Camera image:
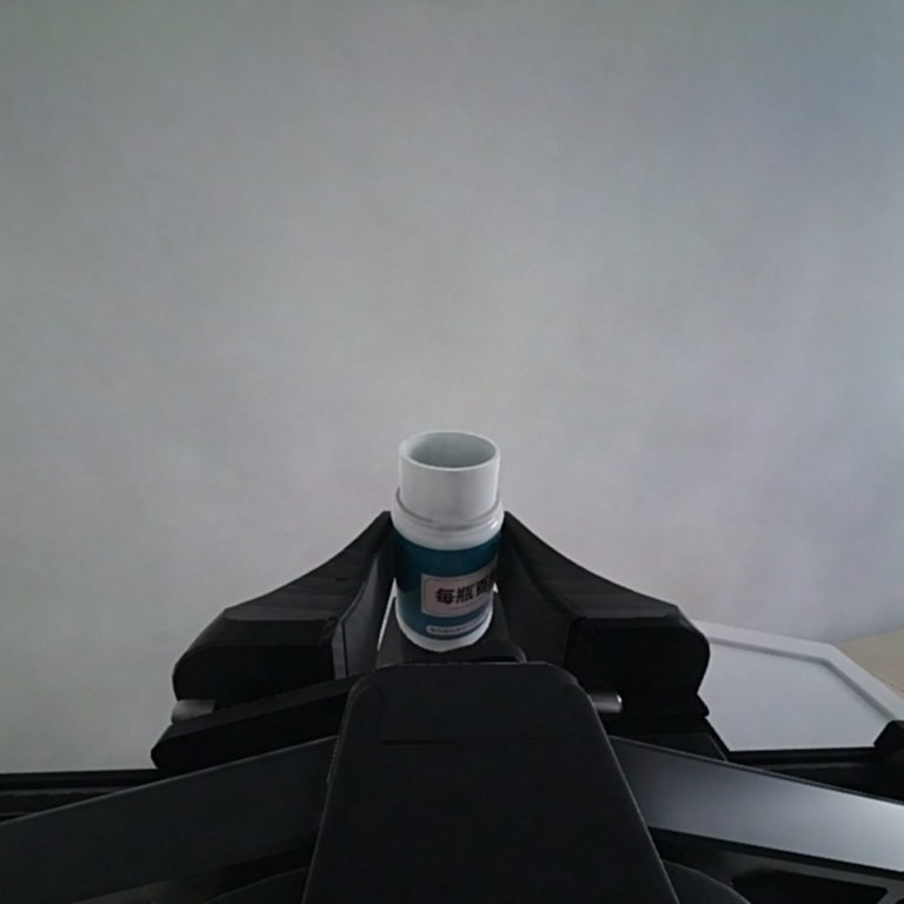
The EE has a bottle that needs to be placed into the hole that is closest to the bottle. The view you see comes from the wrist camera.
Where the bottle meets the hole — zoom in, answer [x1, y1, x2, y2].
[260, 300, 640, 680]
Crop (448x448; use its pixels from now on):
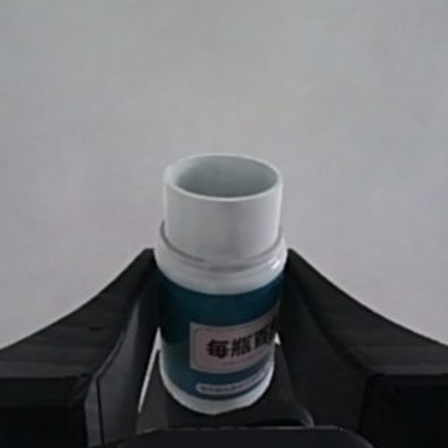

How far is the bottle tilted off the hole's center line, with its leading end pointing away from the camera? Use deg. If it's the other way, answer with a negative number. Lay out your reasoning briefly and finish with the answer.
If it were straight, the bottle would be seen about 33° from end-on
It's seen about 40° from end-on
Its back end leans 40 - 33 = 7° away from the camera, so its leading end points toward the camera
=> -7

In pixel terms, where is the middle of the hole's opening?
(222, 394)

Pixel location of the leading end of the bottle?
(216, 363)

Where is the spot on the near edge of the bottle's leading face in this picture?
(225, 416)

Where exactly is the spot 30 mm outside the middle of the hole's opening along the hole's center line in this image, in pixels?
(214, 341)

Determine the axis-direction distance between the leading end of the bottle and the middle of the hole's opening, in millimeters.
18.8 mm

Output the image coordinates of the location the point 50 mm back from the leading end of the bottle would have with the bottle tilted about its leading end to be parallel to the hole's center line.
(198, 248)

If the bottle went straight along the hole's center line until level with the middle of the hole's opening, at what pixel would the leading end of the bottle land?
(221, 395)
